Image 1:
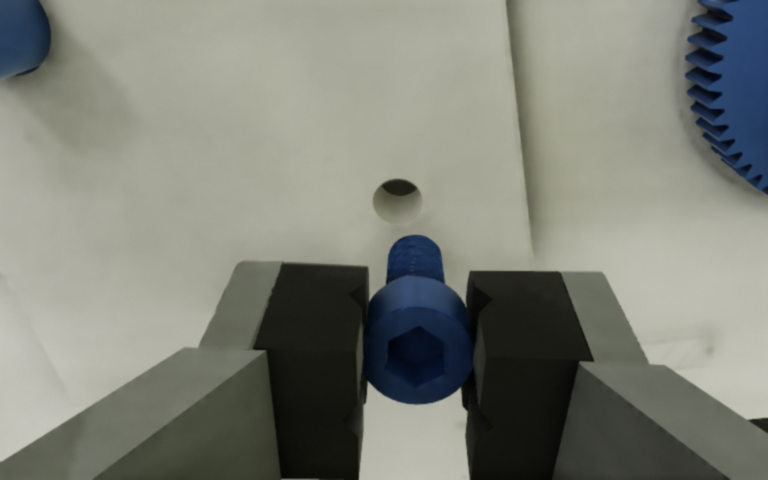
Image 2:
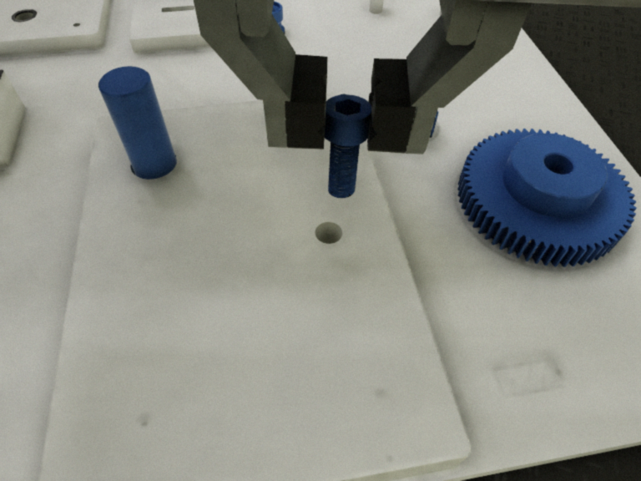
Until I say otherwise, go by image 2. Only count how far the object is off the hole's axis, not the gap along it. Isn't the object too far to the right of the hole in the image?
Yes

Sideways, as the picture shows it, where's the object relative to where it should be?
Too far right

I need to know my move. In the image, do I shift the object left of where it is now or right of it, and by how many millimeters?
Left of it, 3.3 mm

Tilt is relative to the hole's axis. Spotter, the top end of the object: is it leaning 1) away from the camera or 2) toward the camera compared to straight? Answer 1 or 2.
1
